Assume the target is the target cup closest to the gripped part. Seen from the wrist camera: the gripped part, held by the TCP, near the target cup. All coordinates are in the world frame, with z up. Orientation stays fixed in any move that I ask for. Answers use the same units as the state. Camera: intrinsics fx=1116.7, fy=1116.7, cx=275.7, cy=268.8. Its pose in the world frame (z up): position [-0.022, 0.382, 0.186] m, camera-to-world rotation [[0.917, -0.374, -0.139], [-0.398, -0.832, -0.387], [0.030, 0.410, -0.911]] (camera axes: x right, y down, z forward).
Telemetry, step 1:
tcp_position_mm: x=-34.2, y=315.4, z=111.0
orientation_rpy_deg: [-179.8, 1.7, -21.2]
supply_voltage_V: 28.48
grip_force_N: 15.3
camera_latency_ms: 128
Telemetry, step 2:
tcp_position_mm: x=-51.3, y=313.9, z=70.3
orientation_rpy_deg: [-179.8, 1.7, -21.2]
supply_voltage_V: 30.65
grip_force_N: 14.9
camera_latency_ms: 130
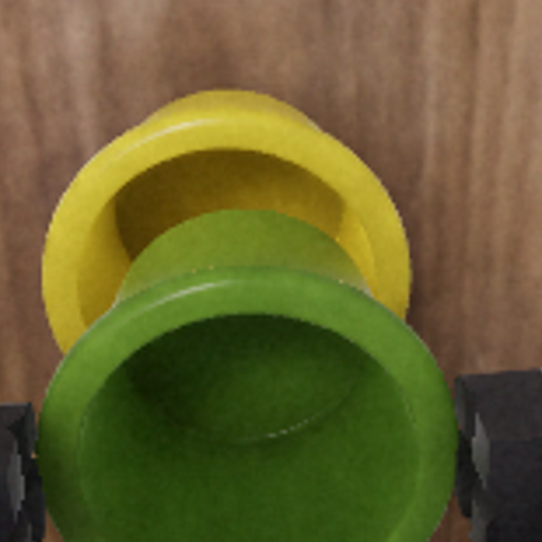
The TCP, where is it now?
x=-51.3, y=313.9, z=70.3

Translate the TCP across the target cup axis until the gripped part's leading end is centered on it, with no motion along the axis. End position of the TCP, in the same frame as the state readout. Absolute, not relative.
x=-51.4, y=319.9, z=70.3

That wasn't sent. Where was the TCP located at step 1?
x=-34.2, y=315.4, z=111.0

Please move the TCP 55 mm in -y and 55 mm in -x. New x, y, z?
x=-106.3, y=258.9, z=70.3
